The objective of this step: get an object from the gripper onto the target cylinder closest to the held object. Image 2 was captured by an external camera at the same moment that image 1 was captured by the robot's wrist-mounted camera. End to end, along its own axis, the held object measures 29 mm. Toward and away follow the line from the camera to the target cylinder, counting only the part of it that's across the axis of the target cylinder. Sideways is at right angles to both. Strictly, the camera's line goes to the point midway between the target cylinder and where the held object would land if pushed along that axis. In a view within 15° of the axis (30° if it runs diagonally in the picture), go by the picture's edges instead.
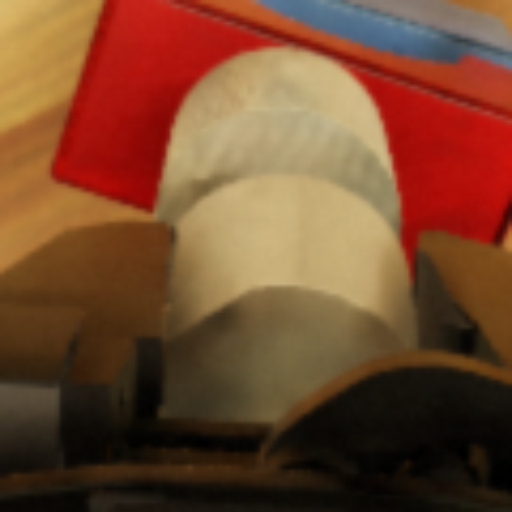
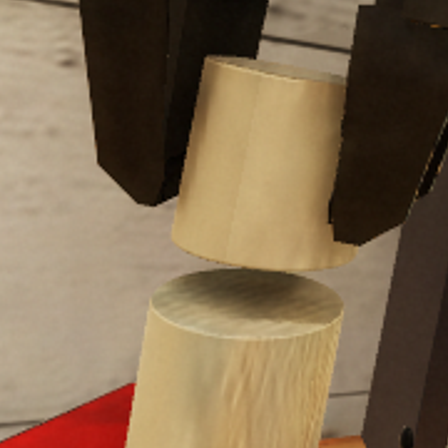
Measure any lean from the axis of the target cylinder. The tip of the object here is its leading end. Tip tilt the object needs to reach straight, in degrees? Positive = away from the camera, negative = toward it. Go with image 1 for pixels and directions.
+3°
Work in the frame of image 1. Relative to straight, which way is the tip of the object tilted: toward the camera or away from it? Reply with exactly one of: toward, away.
toward
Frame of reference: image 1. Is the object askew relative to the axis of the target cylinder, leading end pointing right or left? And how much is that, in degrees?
0 degrees
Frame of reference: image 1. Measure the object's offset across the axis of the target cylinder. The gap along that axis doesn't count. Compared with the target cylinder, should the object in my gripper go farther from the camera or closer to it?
It should go closer to the camera.
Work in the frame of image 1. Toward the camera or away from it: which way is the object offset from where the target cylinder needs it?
Away
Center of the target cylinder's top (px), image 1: [277, 228]
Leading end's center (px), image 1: [282, 292]
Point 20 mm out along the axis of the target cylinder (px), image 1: [277, 292]
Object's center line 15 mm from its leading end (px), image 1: [281, 353]
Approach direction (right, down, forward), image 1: [0.03, -0.36, 0.93]
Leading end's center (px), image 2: [268, 245]
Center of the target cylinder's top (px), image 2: [252, 297]
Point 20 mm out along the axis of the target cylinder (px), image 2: [273, 178]
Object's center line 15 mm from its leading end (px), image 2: [285, 157]
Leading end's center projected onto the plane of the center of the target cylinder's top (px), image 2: [260, 286]
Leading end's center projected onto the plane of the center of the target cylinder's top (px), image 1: [282, 269]
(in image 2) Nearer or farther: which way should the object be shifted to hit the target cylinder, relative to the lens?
Nearer
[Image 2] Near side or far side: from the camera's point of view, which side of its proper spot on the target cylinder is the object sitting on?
Far side
